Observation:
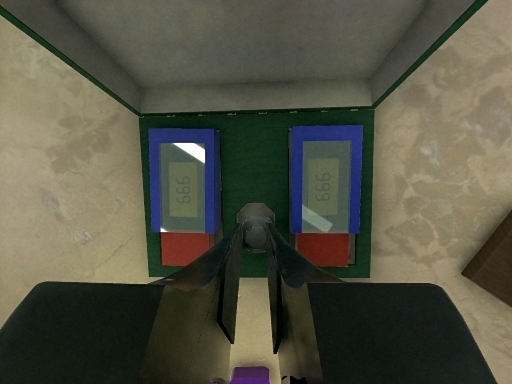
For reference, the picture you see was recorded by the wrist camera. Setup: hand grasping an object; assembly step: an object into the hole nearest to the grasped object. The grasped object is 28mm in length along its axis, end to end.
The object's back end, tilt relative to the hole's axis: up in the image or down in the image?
up
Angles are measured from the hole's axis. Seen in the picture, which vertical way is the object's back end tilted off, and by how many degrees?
Up, 8.8°
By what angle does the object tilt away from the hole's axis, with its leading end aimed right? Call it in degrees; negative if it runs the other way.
-0.8
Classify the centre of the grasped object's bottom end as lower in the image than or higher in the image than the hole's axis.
lower
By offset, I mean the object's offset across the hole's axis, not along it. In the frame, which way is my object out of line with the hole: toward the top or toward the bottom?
bottom
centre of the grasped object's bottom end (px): (257, 232)
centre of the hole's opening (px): (255, 222)
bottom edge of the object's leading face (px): (257, 250)
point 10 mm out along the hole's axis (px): (254, 225)
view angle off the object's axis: 6.8°
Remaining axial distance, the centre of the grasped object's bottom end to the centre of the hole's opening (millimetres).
Can't tell exactly from nearly end-on: about 0 to 14 mm. A side view would help.
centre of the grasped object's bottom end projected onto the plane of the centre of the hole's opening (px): (258, 231)
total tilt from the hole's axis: 8.8°
